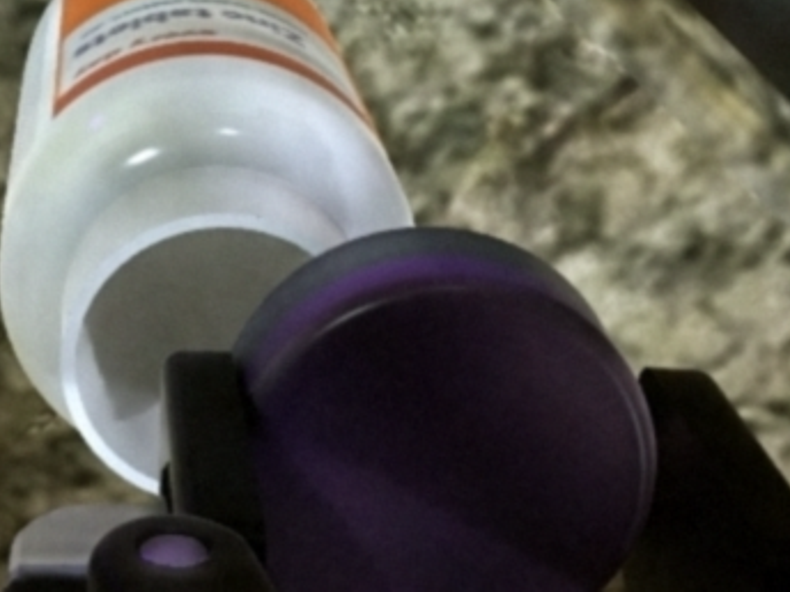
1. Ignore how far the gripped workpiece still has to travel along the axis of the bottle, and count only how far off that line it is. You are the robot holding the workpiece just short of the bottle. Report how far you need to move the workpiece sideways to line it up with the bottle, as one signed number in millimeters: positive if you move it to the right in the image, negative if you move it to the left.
-18.1 mm
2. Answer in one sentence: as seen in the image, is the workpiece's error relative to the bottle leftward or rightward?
Its error is rightward.
